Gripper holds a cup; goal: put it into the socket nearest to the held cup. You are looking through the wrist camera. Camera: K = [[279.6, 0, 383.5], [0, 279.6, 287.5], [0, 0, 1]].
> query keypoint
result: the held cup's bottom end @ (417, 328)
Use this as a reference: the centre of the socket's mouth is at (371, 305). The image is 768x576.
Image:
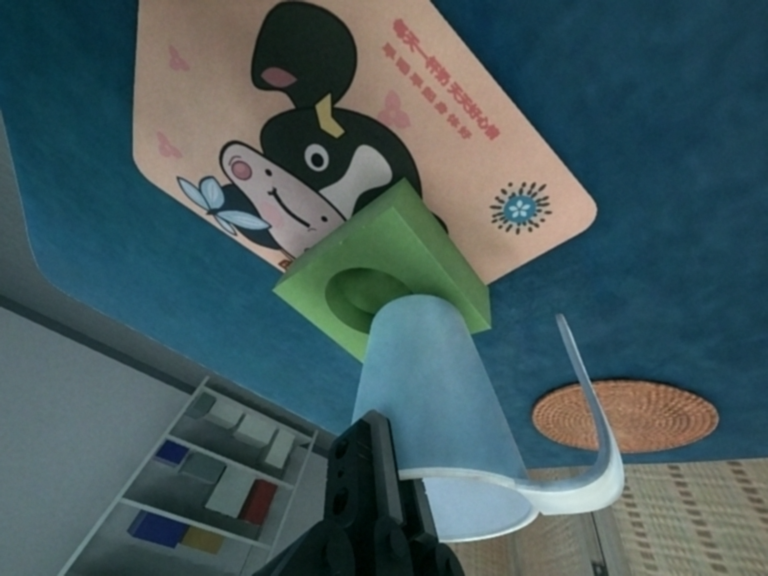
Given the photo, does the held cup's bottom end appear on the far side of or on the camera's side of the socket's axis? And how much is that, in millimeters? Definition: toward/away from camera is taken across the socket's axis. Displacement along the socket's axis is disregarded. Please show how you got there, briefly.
Leading end at (417, 328), socket at (371, 305)
Gap along the axis ≈ 7.1 mm
Pushed straight in, it lands at (418, 320)
Its miss has a component of 2.1 px away from the camera
Scale that way ≈ 0.94 px/mm
Offset = 2.1 / 0.94 = 2.2 mm
Answer: far side, 2.2 mm

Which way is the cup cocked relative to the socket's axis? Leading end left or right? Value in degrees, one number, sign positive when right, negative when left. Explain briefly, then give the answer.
Leading end at (417, 328)
50 mm back along its center line: (423, 393)
If it were straight, that would be at (405, 397)
The difference has a component of 15.7 px right
At about 1.85 px/mm, that's 15.7 / 1.85 = 8.5 mm
Its back end leans asin(8.5 / 50) = 10° that way, so its leading end points left
Answer: -10

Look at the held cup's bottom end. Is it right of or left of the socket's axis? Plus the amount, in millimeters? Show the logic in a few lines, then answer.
Leading end at (417, 328), socket at (371, 305)
Gap along the axis ≈ 7.1 mm
Pushed straight in, it lands at (418, 320)
Its miss has a component of 49.7 px right
Scale that way ≈ 1.43 px/mm
Offset = 49.7 / 1.43 = 34.8 mm
Answer: right, 34.8 mm

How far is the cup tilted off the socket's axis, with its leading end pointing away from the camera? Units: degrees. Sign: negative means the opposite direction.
9
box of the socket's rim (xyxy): [324, 267, 419, 336]
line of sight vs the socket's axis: 49 deg
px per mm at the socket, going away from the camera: 0.9
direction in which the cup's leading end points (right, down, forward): [0.03, -0.59, 0.81]
